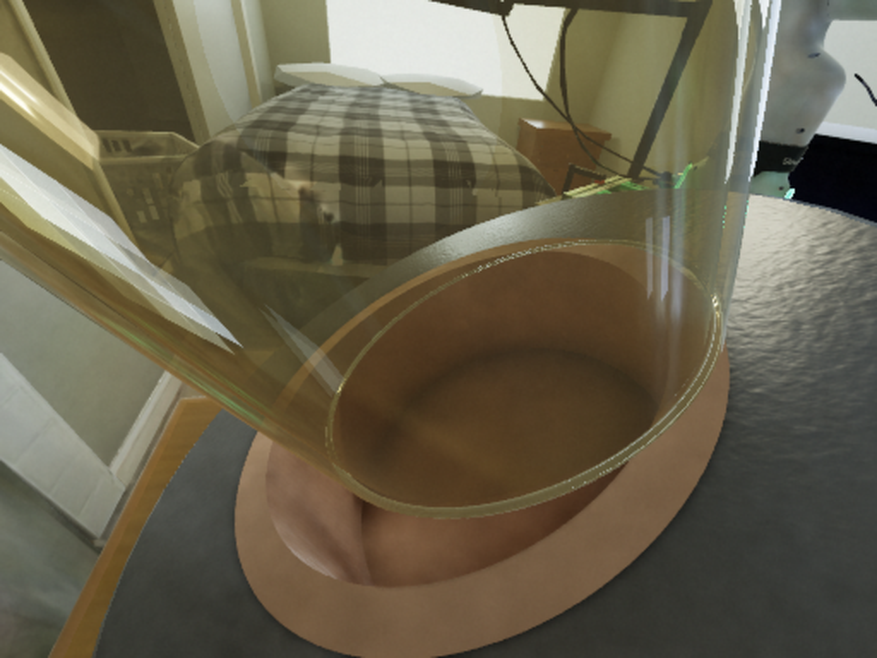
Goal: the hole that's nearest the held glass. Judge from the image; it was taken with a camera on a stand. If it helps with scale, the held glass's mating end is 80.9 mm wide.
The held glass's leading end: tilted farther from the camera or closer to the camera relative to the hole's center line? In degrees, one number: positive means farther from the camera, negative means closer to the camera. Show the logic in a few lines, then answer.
Leading end at [488, 337]
50 mm back along its center line: [339, 27]
If it were straight, that would be at [335, 18]
The difference has a component of 9.0 px farther from the camera
At about 2.49 px/mm, that's 9.0 / 2.49 = 3.6 mm
Its rear end leans asin(3.6 / 50) = 4° that way, so its leading end points closer to the camera
Final answer: -4
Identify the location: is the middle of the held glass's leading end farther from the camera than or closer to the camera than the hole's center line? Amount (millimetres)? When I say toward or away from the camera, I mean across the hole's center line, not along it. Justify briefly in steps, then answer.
Leading end at [488, 337], hole at [438, 358]
Gap along the axis ≈ 4.9 mm
Pushed straight in, it lands at [497, 356]
Its miss has a component of 26.7 px closer to the camera
Scale that way ≈ 2.9 px/mm
Offset = 26.7 / 2.9 = 9.2 mm
Final answer: 9.2 mm closer
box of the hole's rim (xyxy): [267, 251, 669, 587]
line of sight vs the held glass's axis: 59 deg
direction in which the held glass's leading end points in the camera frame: [0.44, 0.79, 0.44]
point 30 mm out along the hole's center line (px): [364, 236]
